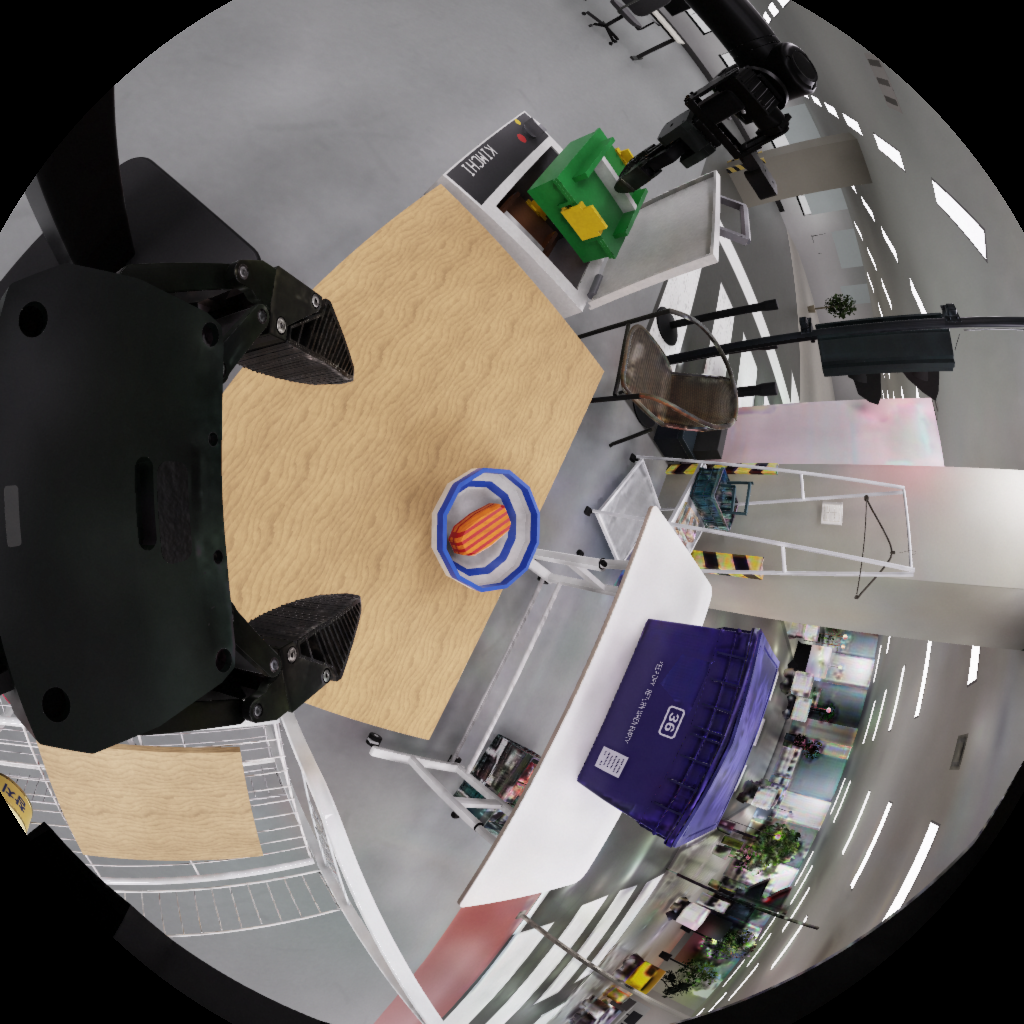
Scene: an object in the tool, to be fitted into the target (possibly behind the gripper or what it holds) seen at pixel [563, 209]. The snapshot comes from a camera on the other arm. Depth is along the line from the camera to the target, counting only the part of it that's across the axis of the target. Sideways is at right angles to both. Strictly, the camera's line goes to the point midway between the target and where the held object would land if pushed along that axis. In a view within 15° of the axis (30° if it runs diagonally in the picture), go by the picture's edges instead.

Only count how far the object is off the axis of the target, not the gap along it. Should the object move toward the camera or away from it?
toward
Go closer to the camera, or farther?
Closer.
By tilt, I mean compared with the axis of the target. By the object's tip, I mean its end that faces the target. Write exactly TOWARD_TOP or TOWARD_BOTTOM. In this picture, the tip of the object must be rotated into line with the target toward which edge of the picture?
TOWARD_BOTTOM
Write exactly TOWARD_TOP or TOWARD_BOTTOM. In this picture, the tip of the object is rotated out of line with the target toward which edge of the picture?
TOWARD_TOP
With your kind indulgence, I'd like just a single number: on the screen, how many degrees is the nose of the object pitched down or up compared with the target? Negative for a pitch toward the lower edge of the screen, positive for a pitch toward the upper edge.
+7°
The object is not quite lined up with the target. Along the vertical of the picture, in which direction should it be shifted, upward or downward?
Downward
